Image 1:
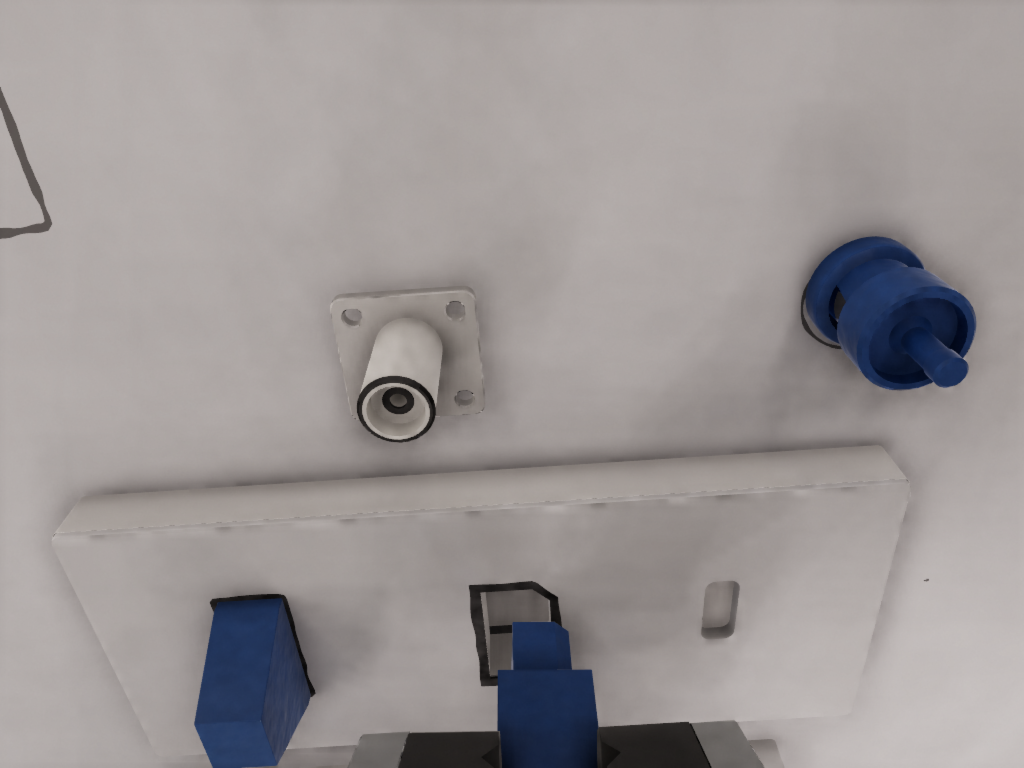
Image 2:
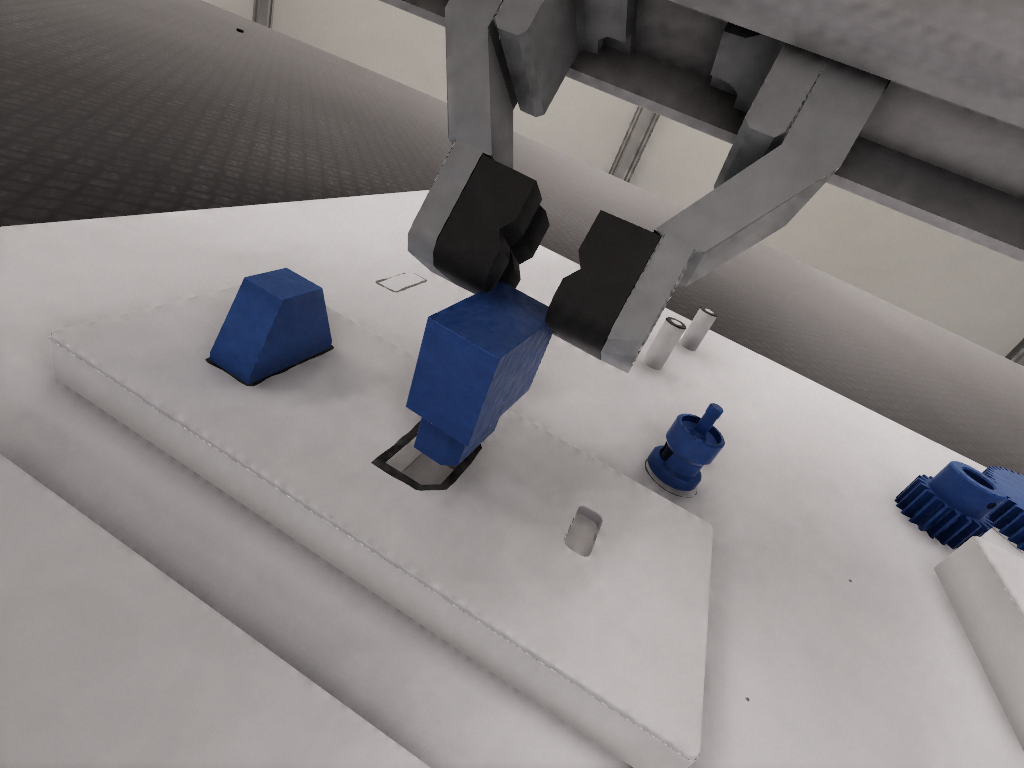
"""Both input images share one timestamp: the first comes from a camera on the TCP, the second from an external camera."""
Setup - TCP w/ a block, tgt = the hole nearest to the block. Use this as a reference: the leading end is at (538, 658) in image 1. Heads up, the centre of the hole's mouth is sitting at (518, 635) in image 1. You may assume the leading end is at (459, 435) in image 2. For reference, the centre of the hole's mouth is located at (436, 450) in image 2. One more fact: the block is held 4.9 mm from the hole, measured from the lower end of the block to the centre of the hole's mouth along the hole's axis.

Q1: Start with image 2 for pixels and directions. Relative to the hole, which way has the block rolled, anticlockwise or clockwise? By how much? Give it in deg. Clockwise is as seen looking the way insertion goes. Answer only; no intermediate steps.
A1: Clockwise, 4°
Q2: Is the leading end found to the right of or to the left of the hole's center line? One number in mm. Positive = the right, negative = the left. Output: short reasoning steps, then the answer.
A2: Leading end at (459, 435), hole at (436, 450)
Gap along the axis ≈ 4.9 mm
Pushed straight in, it lands at (451, 456)
Its miss has a component of 15.6 px to the right
Scale that way ≈ 5.62 px/mm
Offset = 15.6 / 5.62 = 2.8 mm
Answer: 2.8
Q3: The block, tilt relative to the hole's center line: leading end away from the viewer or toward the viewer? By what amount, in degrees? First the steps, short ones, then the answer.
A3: Leading end at (459, 435)
20 mm back along its center line: (491, 341)
If it were straight, that would be at (497, 339)
The difference has a component of 3.9 px toward the viewer
At about 2.88 px/mm, that's 3.9 / 2.88 = 1.4 mm
Its rear end leans asin(1.4 / 20) = 4° that way, so its leading end points away from the viewer
Answer: Away, 4°
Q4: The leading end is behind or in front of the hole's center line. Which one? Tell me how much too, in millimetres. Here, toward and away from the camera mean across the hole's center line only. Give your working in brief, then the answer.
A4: Image 2: leading end at (459, 435), hole at (436, 450)
Image 1: leading end at (538, 658), hole at (518, 635)
Let g be the gap along the axis, d the offset away from image 2's camera, and s the offset to the right in image 2
s ≈ 2.8 mm
In image 2 it looks 3.6 mm out along the axis: 0.77 g + 0.64 d - 0.01 s = 3.6
In image 1 it looks 3.2 mm out along the axis: 0.75 g - 0.62 d - 0.2 s = 3.2
Solving: g = 4.9 mm, d = -0.2 mm
Answer: In front, 0.2 mm
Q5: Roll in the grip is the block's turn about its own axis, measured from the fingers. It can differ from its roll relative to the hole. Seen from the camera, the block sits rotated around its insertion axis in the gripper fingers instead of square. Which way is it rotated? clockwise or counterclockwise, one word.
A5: clockwise
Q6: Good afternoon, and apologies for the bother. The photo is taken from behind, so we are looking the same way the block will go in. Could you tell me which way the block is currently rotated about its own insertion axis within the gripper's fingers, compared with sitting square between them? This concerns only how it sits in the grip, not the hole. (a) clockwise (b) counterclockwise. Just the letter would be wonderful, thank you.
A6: a
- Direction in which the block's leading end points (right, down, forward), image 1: [-0.01, -0.57, 0.82]
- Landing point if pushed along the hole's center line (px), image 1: (536, 631)
